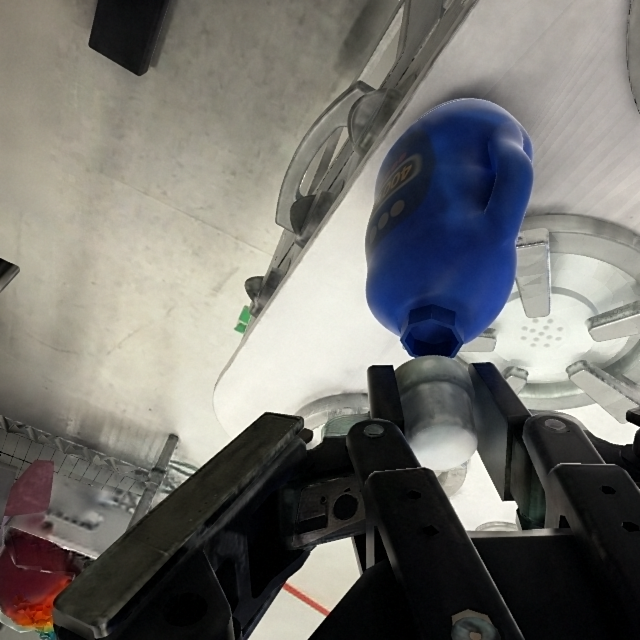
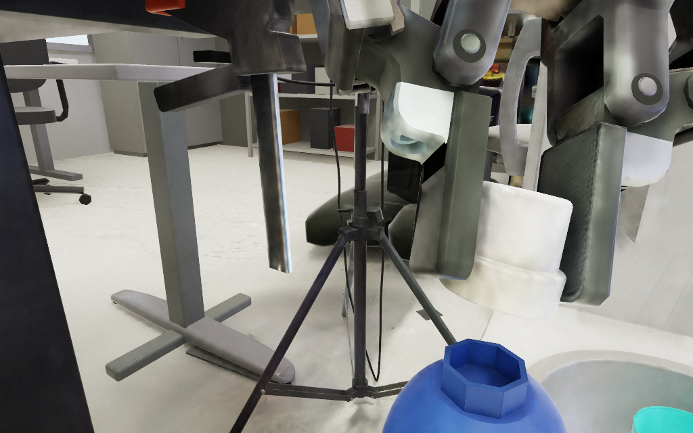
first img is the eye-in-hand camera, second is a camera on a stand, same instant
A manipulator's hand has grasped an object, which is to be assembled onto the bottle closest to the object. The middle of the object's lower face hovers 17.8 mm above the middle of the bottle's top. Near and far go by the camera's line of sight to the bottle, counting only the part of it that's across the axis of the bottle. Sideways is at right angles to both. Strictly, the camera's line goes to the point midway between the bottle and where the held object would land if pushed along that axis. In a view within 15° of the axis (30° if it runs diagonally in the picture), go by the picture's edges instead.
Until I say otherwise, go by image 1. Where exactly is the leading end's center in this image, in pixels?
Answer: (427, 386)
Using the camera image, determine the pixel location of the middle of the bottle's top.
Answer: (431, 342)
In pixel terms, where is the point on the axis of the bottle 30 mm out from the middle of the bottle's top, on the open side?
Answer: (424, 419)
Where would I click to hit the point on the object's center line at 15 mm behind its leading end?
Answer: (436, 423)
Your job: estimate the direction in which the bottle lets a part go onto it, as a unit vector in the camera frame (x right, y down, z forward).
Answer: [0.19, -0.69, 0.69]
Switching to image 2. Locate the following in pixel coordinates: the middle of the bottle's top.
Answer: (484, 362)
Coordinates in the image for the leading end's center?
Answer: (493, 294)
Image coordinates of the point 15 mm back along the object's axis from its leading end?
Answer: (513, 229)
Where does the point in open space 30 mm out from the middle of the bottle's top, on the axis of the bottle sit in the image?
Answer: (500, 242)
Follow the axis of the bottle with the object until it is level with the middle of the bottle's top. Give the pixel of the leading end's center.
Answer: (484, 362)
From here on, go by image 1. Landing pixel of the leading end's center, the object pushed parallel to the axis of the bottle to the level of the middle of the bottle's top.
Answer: (431, 342)
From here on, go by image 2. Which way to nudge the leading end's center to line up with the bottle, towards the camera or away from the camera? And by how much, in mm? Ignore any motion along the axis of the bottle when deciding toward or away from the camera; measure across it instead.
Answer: 0.1 mm away
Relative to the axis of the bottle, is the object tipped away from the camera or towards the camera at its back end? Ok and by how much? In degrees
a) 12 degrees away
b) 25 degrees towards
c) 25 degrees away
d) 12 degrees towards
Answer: a
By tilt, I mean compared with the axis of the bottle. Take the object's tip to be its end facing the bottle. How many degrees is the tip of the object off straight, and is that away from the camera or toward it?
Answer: 12°, toward the camera
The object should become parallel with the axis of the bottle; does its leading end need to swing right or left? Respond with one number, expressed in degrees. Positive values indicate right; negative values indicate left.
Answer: 8
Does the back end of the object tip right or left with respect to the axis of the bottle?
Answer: Right
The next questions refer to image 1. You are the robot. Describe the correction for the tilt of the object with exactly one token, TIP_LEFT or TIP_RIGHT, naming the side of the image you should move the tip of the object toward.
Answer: TIP_RIGHT
